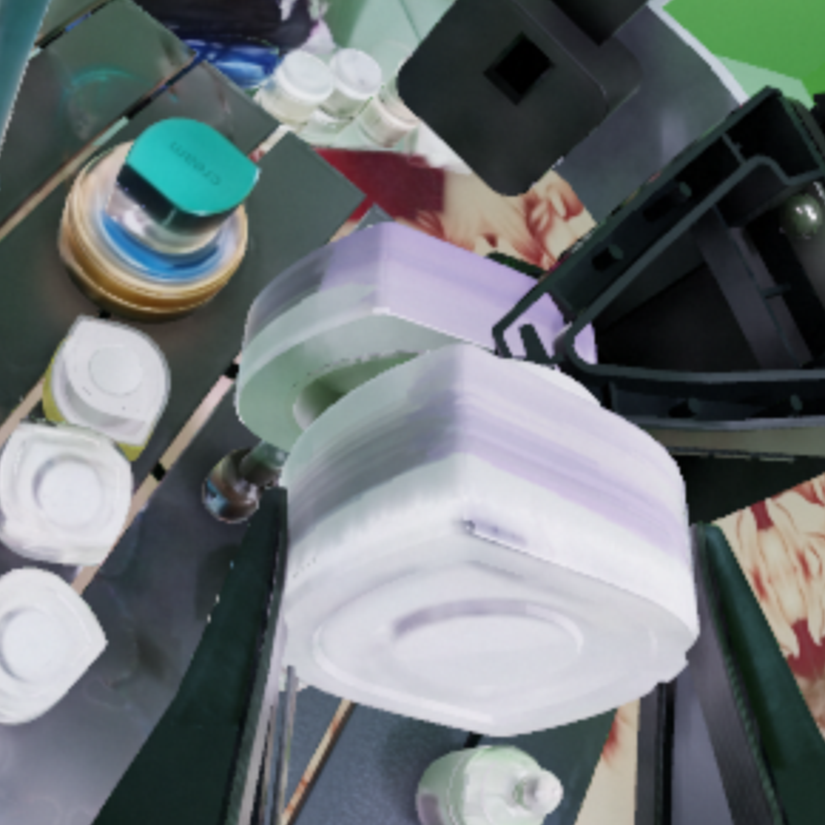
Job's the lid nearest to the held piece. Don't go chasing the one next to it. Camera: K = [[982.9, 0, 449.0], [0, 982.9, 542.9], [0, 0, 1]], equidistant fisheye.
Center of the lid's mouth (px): (418, 419)
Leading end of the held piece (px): (483, 441)
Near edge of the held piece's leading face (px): (487, 357)
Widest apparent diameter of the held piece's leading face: 251 px
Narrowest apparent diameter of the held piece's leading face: 151 px
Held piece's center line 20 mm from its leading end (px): (485, 564)
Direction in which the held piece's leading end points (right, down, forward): [0.00, -0.86, 0.51]
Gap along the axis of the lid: 7 mm
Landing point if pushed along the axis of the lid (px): (483, 395)

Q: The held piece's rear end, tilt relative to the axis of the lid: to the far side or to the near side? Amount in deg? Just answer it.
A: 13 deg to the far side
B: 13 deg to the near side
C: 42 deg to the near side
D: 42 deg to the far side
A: B

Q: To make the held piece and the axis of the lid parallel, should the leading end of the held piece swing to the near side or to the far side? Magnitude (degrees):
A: Near side, 13 deg

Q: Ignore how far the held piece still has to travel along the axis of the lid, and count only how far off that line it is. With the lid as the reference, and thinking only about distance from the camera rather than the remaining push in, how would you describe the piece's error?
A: Closer to the camera than the target

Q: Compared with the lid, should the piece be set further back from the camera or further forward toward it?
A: Further back
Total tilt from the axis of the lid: 13 deg
